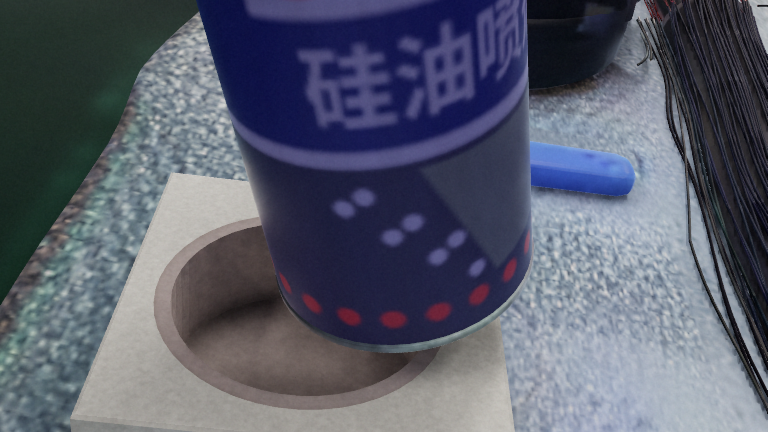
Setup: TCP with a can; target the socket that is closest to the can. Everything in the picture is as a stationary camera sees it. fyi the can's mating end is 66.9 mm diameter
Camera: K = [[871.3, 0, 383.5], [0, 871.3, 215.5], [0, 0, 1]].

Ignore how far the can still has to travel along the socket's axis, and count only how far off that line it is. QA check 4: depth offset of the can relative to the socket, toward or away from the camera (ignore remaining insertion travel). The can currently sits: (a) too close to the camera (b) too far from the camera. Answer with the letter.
b
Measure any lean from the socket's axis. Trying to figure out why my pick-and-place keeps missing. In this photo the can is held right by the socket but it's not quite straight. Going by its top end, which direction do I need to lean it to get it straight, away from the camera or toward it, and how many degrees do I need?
Away from the camera, 7°
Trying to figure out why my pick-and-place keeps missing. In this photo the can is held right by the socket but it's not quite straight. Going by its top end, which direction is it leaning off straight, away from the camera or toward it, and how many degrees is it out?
Toward the camera, 7°
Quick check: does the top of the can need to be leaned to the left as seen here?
No.
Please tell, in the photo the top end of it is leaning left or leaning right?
left
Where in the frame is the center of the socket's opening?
[303, 299]
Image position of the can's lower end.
[403, 255]
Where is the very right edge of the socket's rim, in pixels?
[431, 316]
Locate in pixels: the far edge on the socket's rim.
[319, 224]
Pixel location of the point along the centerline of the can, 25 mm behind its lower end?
[392, 180]
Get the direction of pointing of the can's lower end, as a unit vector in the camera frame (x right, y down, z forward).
[0.13, 0.75, 0.65]
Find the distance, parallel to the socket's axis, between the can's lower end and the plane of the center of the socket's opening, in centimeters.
1.4 cm
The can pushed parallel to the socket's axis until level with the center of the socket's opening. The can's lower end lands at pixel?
[396, 294]
